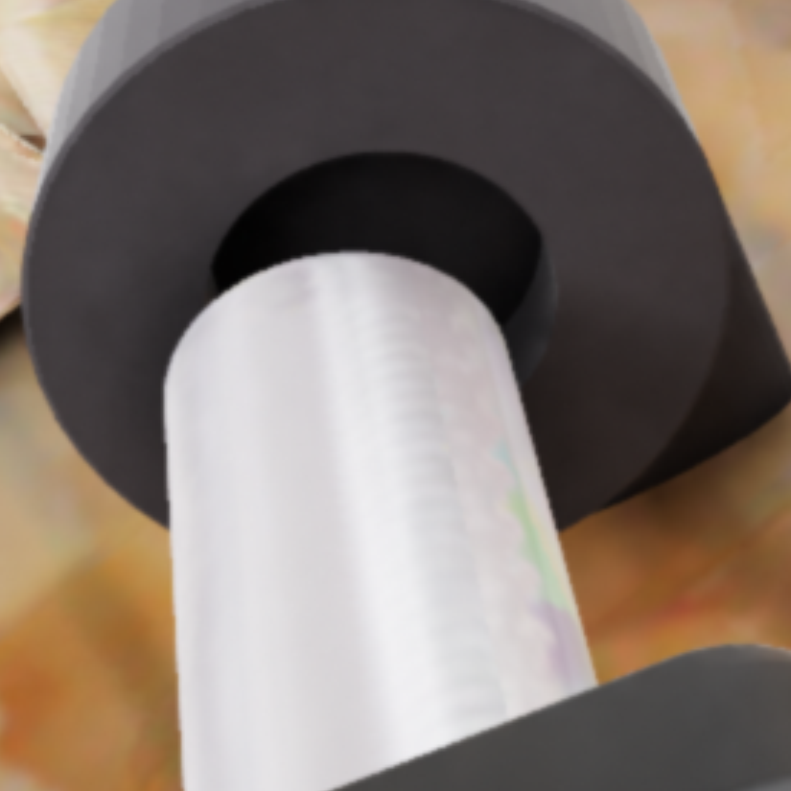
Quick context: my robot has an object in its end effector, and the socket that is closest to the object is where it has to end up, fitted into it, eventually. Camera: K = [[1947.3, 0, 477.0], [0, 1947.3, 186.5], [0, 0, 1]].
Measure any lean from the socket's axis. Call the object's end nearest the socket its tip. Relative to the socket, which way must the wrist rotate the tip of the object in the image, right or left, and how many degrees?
Right, 4 degrees
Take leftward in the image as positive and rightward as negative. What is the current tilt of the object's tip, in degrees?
4°
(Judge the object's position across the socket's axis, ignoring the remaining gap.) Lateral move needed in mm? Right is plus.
6.0 mm
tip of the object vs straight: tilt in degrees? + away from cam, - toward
-8°
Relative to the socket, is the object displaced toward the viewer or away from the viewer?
Away from the viewer
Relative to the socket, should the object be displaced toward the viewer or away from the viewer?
Toward the viewer
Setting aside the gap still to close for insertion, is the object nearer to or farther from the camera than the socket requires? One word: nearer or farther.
farther
